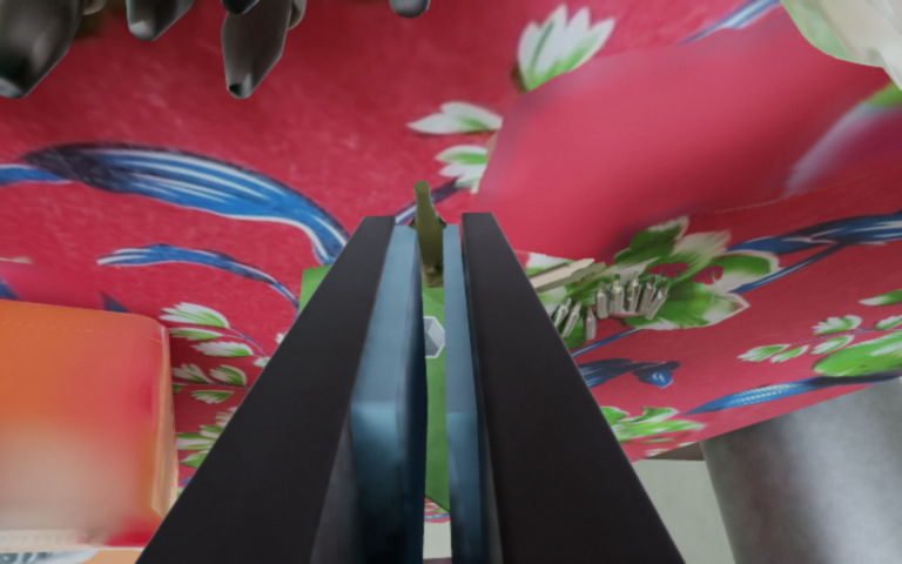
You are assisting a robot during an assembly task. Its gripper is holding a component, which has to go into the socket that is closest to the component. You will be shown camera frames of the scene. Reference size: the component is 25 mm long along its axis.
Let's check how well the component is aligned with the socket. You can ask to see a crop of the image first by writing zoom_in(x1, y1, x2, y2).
zoom_in(350, 180, 590, 420)
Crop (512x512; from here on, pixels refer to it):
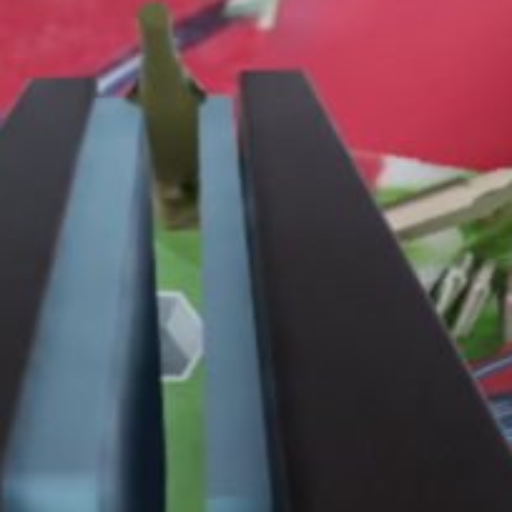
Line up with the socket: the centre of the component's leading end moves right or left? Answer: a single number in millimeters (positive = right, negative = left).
+0.2
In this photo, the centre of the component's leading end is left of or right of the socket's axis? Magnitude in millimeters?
0.2 mm left
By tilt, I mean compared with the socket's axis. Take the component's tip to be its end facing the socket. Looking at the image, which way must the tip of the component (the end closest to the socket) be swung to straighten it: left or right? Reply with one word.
left
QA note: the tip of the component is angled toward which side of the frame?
Right
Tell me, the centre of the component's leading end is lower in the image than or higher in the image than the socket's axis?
Higher
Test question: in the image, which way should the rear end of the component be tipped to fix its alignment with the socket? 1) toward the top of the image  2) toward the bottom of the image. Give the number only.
2
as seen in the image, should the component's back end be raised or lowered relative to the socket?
it should be lowered.
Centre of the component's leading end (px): [183, 209]
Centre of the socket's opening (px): [152, 335]
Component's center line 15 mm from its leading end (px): [167, 106]
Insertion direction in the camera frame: [-0.13, 0.29, 0.95]
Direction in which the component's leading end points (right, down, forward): [0.04, 0.40, 0.91]
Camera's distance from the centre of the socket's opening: 11.1 cm
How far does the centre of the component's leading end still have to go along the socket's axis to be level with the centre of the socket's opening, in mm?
Can't tell exactly from nearly end-on: probably 27 to 39 mm. A look from the side would settle it.
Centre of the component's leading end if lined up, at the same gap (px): [185, 248]
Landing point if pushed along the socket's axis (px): [151, 306]
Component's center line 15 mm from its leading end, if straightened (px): [208, 133]
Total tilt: 12°
